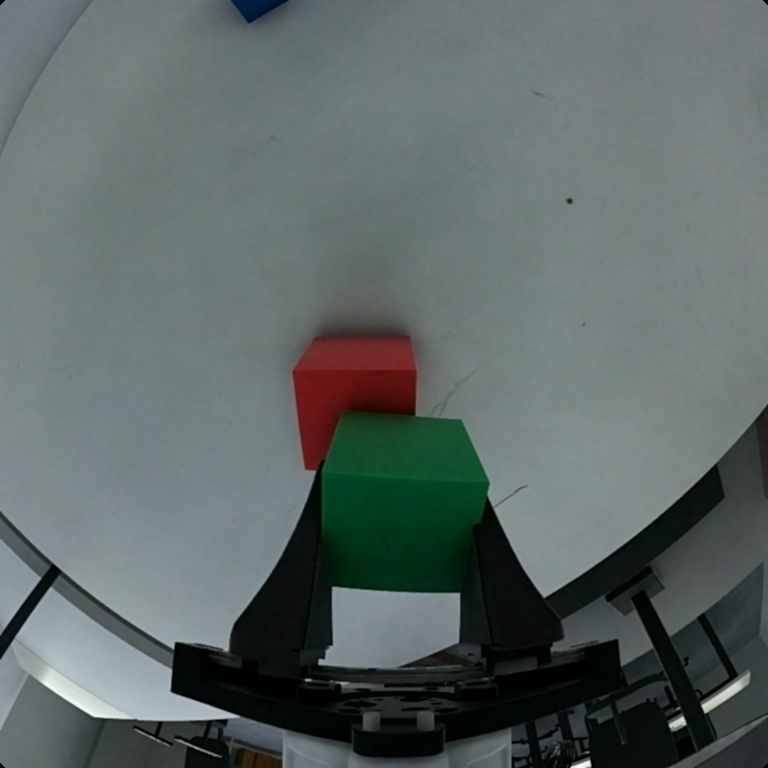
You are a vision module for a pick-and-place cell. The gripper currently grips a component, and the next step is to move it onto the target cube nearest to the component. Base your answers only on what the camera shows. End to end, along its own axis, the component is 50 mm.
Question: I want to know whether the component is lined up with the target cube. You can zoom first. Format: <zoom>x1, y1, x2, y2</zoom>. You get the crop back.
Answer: <zoom>170, 300, 510, 640</zoom>
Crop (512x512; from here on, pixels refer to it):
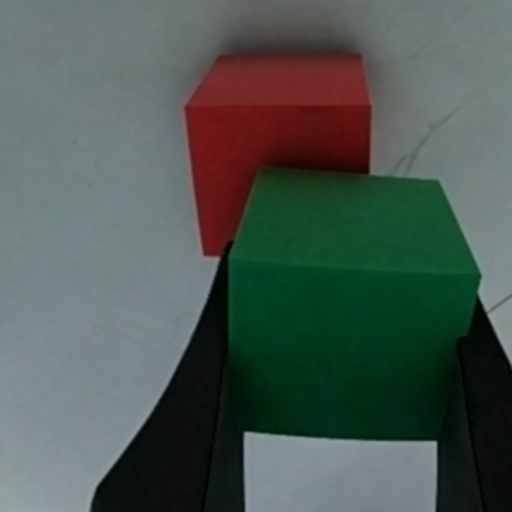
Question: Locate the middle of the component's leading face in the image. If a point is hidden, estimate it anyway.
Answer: (342, 251)
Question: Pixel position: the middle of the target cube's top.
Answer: (280, 188)
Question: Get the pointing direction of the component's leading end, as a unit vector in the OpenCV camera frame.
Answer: [0.02, -0.29, 0.96]
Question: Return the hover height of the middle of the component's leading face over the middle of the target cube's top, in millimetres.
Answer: 3.9 mm
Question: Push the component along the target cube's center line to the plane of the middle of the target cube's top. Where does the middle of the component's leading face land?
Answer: (342, 243)
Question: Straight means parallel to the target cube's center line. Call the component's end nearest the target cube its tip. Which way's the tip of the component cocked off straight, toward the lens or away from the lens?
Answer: Away
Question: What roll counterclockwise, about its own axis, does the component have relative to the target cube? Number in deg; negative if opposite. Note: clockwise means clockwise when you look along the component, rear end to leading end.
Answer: -5
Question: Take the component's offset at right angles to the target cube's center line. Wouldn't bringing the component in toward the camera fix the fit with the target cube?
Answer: Yes
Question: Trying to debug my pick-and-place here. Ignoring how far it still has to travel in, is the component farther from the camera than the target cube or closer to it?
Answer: Farther
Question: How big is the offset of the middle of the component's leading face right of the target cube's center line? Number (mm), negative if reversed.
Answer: 18.7
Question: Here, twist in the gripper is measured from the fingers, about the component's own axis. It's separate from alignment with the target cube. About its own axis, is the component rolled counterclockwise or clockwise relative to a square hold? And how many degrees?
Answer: clockwise, 5°
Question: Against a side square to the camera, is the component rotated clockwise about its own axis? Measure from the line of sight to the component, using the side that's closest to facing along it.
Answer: yes
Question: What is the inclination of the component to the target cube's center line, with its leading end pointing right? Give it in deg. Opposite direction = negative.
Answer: 1
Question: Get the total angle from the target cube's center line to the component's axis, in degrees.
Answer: 6°
